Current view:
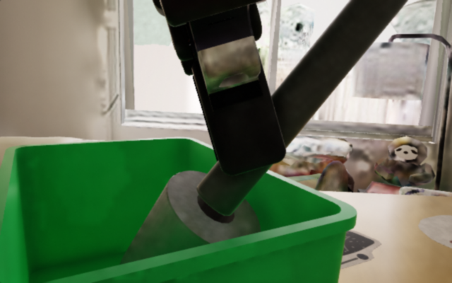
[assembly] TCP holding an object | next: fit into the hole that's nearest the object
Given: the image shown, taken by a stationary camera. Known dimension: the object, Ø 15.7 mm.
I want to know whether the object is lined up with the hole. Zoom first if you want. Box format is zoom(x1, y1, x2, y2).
zoom(110, 20, 360, 270)
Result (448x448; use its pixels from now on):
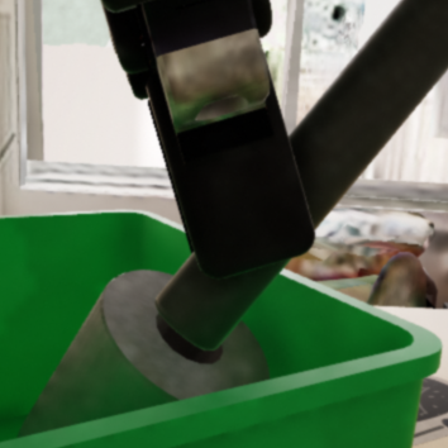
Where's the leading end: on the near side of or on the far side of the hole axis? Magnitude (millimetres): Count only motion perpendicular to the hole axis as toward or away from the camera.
10 mm to the near side
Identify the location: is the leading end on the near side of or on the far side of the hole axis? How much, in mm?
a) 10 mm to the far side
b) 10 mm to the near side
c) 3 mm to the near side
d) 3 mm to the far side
b
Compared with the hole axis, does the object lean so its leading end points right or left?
left
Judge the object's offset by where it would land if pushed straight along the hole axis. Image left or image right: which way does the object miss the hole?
Image left
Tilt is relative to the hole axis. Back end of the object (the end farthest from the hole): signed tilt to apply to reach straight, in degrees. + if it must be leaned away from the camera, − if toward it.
-22.0°
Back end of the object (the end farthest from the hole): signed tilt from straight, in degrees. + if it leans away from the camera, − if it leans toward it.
22.0°
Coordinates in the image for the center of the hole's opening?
(189, 334)
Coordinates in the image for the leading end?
(181, 328)
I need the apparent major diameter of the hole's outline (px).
76
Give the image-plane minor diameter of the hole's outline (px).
42
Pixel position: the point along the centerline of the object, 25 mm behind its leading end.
(261, 231)
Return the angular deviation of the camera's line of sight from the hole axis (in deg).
57.1
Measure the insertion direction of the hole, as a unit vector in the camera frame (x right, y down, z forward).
[-0.51, 0.77, 0.39]
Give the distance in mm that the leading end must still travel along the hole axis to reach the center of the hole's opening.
7 mm
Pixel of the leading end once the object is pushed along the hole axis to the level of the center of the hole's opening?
(165, 350)
